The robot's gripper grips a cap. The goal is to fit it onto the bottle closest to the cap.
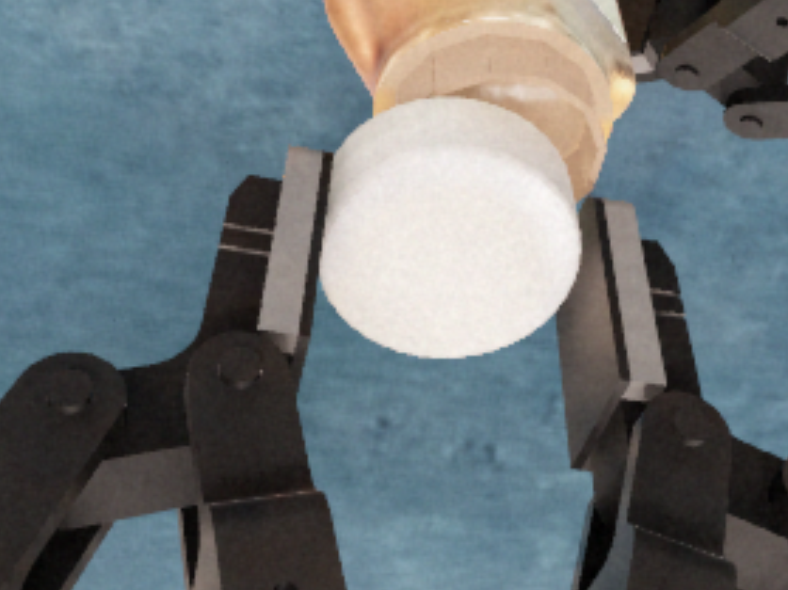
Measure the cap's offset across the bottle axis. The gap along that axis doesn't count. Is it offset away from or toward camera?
Away

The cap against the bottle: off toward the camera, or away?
away

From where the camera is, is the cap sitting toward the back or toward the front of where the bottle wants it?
back

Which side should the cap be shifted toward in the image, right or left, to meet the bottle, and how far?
Right, 8.7 mm

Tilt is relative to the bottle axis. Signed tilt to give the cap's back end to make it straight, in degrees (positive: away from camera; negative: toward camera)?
+8°

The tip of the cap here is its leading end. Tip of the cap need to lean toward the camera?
Yes

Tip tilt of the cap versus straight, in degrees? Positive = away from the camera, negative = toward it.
+8°
